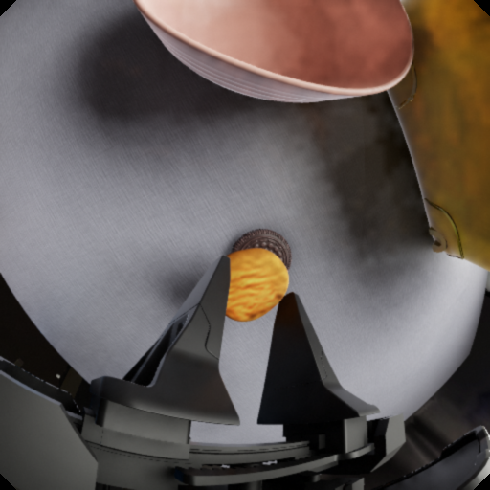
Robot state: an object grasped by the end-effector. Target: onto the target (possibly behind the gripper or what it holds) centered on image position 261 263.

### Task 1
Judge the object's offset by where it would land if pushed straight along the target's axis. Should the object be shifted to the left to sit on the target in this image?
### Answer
No
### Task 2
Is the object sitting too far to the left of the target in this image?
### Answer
Yes
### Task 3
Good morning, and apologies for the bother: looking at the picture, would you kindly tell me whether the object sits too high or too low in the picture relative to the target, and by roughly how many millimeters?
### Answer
Too low, by 2 mm
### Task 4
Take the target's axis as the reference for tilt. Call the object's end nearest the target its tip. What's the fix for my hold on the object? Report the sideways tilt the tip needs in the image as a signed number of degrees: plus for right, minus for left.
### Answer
3°
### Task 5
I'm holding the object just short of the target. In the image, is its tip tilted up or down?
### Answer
Up
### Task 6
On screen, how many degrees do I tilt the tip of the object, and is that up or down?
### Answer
7°, down
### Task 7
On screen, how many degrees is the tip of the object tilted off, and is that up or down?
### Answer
7°, up
